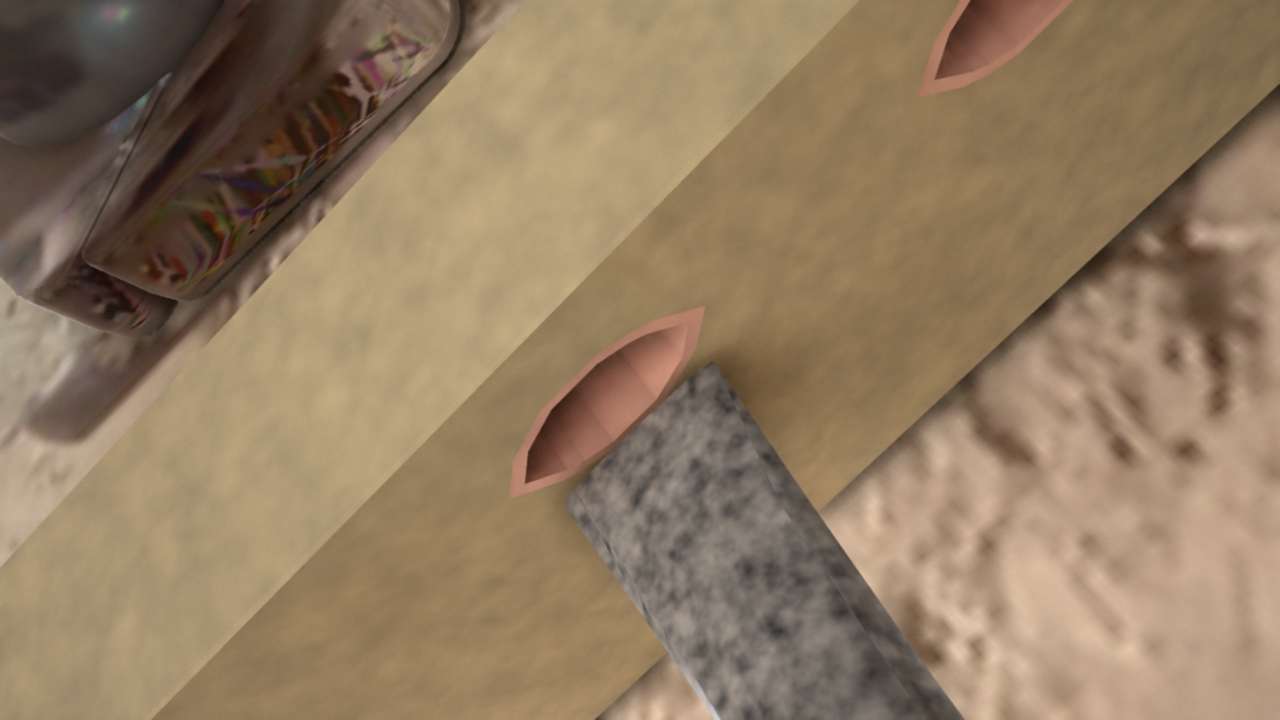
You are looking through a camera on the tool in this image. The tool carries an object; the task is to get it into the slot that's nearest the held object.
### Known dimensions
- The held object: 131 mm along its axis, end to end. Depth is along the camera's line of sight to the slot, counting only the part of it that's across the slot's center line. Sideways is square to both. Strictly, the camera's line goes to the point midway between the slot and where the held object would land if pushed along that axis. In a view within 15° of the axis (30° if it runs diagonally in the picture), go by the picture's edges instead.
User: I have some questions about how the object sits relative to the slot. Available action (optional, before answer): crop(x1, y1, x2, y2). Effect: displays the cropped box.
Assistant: crop(470, 150, 1040, 720)
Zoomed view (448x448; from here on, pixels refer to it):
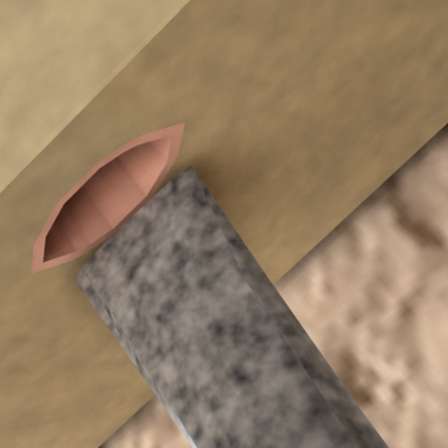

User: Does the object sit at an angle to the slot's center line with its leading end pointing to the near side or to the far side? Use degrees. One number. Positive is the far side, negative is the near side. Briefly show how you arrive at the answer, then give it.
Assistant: If it were straight, the object would be seen about 57° from end-on
It's seen about 55° from end-on
Its rear end leans 57 - 55 = 2° to the near side, so its leading end points to the far side
Answer: 2

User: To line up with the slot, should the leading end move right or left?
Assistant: left

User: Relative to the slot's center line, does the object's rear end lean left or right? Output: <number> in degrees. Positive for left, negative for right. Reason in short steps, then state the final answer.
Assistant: Leading end at (131, 222)
30 mm back along its center line: (243, 383)
If it were straight, that would be at (248, 383)
The difference has a component of 4.3 px left
At about 7.94 px/mm, that's 4.3 / 7.94 = 0.5 mm
Its rear end leans asin(0.5 / 30) = 1° that way, so its leading end points right
Answer: 1

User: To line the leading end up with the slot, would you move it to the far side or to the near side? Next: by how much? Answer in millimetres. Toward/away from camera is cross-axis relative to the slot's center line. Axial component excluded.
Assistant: 5.6 mm to the near side

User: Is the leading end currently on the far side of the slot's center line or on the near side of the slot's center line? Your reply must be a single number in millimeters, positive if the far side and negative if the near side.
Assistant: 5.6
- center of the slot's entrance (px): (106, 199)
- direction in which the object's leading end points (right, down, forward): [-0.47, -0.64, 0.60]
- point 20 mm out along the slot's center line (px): (181, 303)
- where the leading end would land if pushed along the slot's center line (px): (124, 213)
